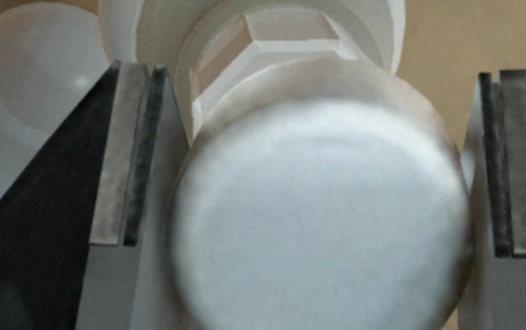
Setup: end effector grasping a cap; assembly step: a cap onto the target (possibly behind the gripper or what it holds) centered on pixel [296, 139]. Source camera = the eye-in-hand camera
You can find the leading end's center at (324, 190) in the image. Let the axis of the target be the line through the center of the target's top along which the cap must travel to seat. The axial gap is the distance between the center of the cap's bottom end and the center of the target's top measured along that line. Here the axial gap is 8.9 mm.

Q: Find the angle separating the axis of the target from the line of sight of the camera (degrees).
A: 22.3 degrees
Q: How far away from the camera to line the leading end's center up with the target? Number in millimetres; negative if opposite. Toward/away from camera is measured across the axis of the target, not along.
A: -4
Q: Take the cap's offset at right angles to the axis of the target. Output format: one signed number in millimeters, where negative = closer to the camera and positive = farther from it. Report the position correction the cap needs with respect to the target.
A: -4
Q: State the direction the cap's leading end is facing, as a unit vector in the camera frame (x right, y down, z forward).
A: [0.03, -0.35, 0.94]
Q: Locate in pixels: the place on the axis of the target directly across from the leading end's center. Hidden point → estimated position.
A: (306, 166)
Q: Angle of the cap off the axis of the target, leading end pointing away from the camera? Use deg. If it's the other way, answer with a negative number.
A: 6.6
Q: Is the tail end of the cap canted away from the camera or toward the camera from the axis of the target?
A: toward
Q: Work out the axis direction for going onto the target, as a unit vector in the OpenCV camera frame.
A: [-0.16, -0.40, 0.90]
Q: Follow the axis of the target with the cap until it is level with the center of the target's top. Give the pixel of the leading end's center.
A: (313, 161)
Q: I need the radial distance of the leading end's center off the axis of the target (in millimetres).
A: 4 mm
